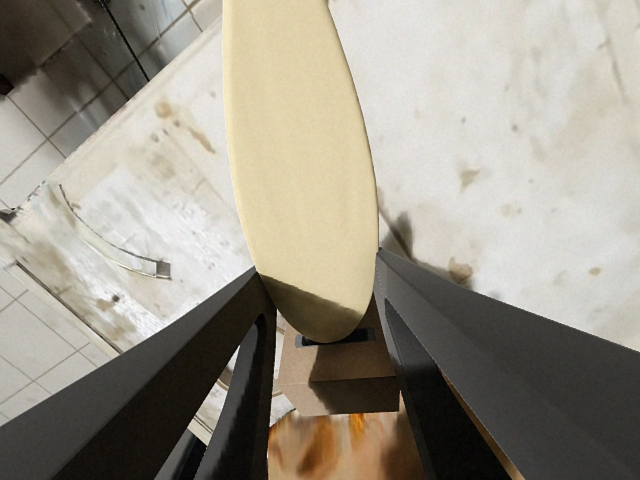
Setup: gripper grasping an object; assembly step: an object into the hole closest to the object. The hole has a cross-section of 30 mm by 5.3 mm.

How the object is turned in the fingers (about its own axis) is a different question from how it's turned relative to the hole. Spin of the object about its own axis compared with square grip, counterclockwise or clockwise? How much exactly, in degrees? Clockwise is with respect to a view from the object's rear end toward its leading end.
Counterclockwise, 5°

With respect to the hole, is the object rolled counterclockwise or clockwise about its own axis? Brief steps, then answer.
Across its leading end, its midline runs from [320, 340] to [344, 335]
Matched to the hole, that would run from [320, 338] to [344, 337]
So it's rolled about 9° counterclockwise
Final answer: Counterclockwise

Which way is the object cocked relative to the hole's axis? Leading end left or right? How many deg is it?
Left, 4°

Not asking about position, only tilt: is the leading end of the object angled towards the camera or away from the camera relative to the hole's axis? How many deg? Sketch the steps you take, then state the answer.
If it were straight, the object would be seen about 30° from end-on
It's seen about 23° from end-on
Its rear end leans 30 - 23 = 7° towards the camera, so its leading end points away from the camera
Final answer: Away, 7°

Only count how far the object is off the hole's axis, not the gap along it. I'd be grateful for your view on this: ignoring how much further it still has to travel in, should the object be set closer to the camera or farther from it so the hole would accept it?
farther

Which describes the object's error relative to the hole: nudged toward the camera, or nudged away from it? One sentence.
It's nudged toward the camera.

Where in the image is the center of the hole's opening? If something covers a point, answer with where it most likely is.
[334, 337]

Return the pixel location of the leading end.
[332, 338]

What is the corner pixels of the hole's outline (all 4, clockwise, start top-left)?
[302, 335], [367, 328], [368, 340], [301, 346]

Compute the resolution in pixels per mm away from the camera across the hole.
2.1

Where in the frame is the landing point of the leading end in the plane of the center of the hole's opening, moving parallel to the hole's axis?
[334, 345]

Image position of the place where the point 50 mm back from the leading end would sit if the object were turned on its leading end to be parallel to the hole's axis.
[302, 248]
